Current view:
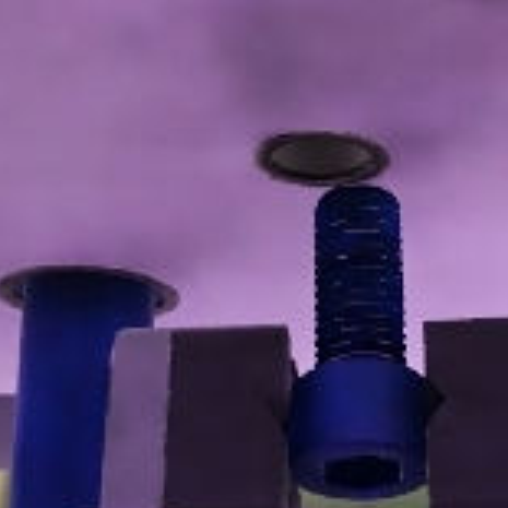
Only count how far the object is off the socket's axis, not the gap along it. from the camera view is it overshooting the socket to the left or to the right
to the right

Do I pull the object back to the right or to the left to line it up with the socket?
left

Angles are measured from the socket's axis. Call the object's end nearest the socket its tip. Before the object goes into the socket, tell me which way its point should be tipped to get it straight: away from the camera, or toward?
Toward

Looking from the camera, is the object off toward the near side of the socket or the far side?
Far side
